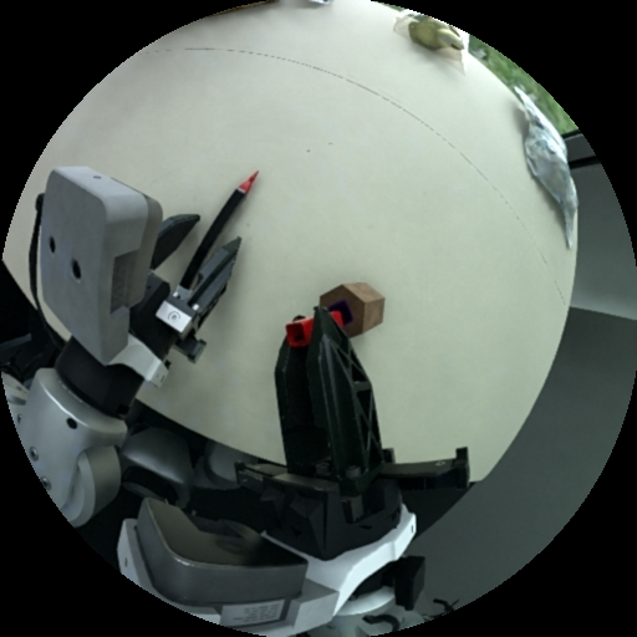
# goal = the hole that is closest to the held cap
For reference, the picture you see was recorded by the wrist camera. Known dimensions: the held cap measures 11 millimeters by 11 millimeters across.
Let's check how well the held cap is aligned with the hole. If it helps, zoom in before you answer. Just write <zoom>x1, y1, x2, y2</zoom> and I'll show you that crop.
<zoom>270, 260, 400, 390</zoom>
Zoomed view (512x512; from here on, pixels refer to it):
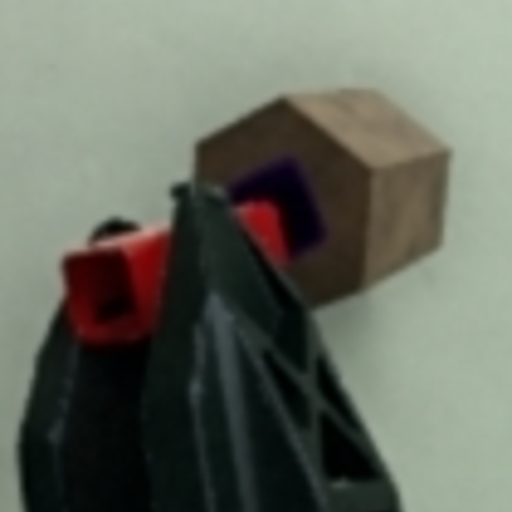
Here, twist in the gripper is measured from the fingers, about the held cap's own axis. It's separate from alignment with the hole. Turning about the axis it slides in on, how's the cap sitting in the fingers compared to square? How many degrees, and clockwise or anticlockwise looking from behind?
12.6 degrees clockwise
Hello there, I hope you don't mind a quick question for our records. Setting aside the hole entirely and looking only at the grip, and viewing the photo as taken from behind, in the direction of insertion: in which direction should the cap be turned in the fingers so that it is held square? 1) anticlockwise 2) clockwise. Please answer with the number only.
1
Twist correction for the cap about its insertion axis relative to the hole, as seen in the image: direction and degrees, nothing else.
counterclockwise 13.5°
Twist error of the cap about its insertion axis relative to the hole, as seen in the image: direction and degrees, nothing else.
clockwise 13.5°
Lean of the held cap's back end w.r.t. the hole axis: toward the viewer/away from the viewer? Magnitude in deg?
0.3 deg toward
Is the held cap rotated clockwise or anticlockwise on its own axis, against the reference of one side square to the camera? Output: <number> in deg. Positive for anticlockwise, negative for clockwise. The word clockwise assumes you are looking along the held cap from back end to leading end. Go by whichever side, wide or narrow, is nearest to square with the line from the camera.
-10.3
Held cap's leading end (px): x=254, y=239
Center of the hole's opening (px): x=274, y=214
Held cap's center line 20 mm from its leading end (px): x=176, y=267
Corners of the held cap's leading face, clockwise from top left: x=219, y=209, x=278, y=199, x=291, y=269, x=232, y=276
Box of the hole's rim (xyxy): [228, 159, 324, 266]
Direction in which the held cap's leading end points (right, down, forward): [0.55, -0.17, 0.81]
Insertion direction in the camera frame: [0.56, -0.16, 0.81]
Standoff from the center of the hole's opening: 7 mm
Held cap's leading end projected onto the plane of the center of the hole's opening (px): x=278, y=231
